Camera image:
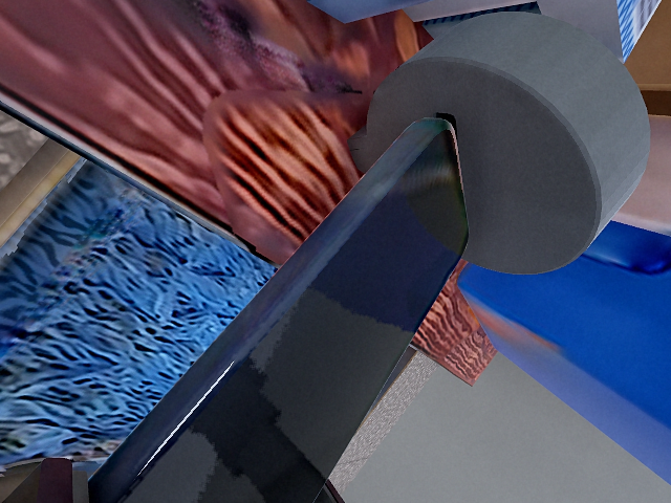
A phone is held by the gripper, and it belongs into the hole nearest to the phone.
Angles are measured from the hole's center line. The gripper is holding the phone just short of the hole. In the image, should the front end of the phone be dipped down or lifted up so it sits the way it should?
down
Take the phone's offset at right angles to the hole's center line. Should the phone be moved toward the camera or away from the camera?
away from the camera
